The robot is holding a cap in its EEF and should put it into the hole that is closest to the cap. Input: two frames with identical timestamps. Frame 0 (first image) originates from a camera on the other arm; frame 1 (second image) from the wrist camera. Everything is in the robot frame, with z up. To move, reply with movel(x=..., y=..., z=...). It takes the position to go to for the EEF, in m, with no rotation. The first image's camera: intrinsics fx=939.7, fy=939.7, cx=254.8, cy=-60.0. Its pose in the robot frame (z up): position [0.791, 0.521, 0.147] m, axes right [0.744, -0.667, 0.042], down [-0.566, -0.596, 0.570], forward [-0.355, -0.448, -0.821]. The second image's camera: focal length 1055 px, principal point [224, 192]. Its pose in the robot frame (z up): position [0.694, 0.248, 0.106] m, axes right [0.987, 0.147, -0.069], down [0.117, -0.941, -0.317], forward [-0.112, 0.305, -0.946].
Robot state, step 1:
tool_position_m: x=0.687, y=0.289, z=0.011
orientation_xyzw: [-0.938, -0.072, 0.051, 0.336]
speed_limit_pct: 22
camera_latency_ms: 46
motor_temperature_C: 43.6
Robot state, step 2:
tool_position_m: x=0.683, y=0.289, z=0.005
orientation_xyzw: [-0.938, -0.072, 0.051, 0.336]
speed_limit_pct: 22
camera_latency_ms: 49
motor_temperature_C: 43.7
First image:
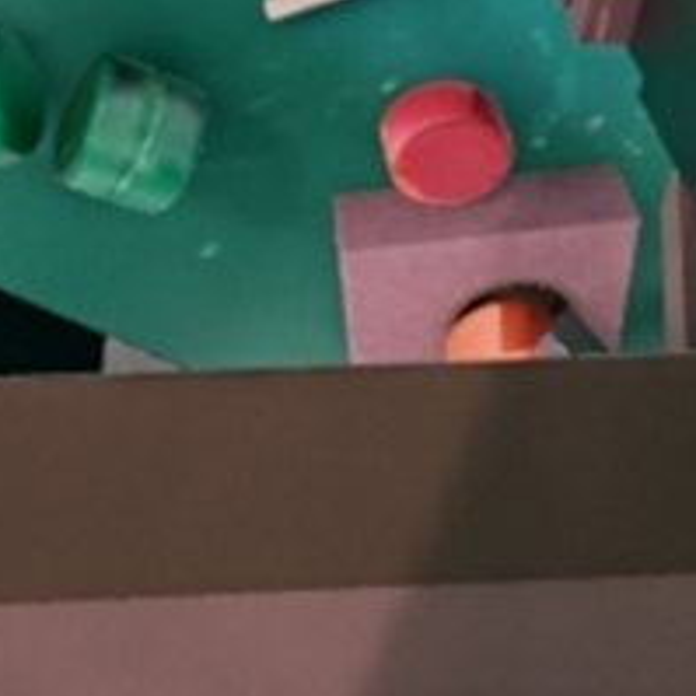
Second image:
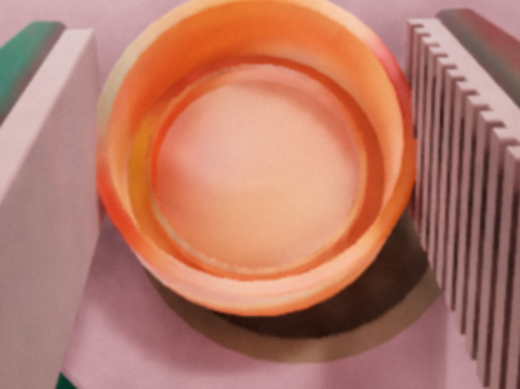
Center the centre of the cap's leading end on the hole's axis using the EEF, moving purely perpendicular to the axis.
movel(x=0.688, y=0.289, z=0.005)
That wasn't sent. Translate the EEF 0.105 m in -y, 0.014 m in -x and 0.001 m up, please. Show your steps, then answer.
Now at x=0.683, y=0.289, z=0.005
Move by x=-0.014, y=-0.105, z=0.001
x: 0.683 - 0.014 = 0.669
y: 0.289 - 0.105 = 0.184
z: 0.005 + 0.001 = 0.006
Final answer: movel(x=0.669, y=0.184, z=0.006)
